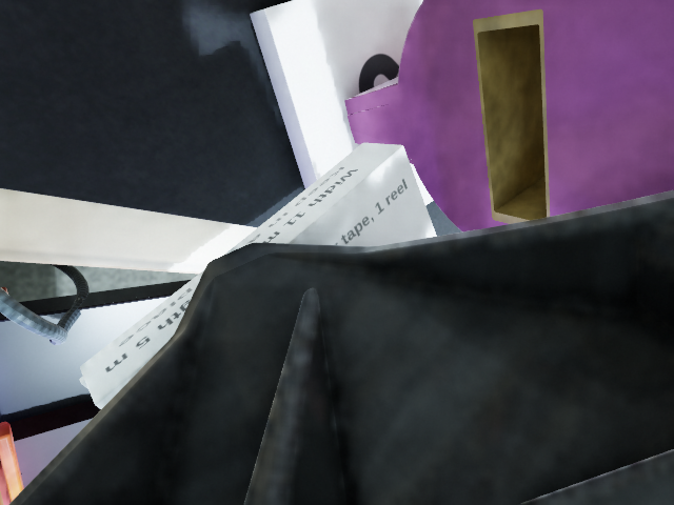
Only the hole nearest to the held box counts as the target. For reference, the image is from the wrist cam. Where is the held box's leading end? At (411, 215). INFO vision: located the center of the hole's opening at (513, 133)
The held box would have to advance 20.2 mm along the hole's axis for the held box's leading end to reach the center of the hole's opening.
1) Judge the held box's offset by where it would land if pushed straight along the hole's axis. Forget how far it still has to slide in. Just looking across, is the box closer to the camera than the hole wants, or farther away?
farther away
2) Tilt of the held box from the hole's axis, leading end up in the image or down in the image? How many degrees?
9.8° up
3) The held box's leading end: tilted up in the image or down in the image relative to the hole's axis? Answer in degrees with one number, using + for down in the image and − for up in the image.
-9.8
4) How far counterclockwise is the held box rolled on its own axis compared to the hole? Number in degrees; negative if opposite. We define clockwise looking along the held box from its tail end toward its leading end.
1.0
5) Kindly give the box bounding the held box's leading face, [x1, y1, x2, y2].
[364, 141, 454, 281]
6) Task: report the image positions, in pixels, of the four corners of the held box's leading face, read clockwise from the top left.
(364, 141), (405, 142), (454, 281), (416, 268)
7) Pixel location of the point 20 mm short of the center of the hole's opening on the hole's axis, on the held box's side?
(462, 164)
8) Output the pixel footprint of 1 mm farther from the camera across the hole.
3.4
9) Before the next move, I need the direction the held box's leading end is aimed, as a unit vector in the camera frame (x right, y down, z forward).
[0.68, -0.63, 0.38]
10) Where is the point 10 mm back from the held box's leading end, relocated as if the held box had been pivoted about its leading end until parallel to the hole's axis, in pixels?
(387, 230)
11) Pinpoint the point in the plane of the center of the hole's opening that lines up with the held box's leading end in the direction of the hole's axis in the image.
(457, 186)
